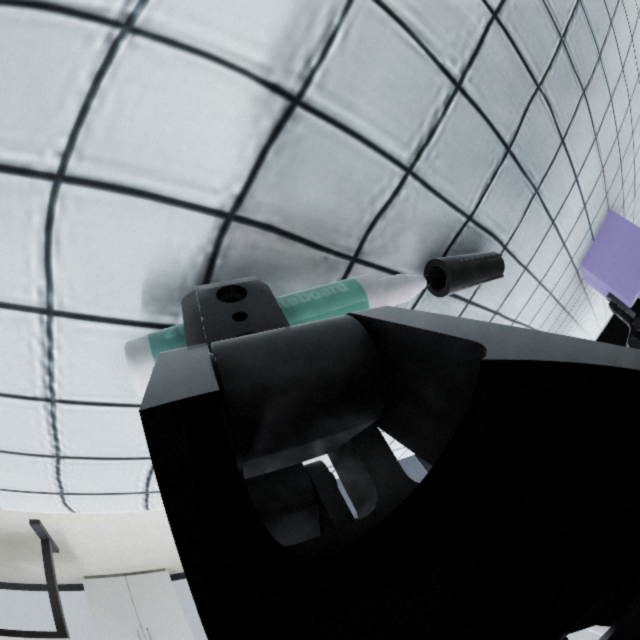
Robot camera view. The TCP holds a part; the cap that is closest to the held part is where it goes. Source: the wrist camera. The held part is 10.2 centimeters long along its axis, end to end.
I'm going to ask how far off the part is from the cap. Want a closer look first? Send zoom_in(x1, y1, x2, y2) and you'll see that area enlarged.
zoom_in(370, 190, 510, 330)
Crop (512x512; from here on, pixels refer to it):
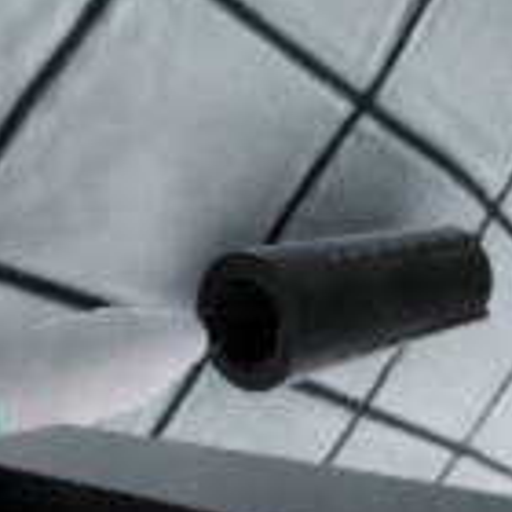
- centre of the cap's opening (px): x=244, y=322
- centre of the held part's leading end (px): x=211, y=330
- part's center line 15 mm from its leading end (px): x=107, y=361
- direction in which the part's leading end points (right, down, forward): [0.85, -0.27, 0.45]
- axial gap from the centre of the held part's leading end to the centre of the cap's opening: 9.1 mm
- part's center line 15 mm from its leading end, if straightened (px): x=100, y=356
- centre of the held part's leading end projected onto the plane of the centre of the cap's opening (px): x=269, y=316
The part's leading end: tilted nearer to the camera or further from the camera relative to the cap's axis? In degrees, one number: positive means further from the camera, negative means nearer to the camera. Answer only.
2.8
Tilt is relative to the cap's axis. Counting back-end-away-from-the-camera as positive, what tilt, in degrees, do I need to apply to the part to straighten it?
2.8 degrees
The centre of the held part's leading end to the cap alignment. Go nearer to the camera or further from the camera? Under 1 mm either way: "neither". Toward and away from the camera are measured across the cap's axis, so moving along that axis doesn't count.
further
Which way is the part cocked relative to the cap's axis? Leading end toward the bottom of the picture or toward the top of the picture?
up
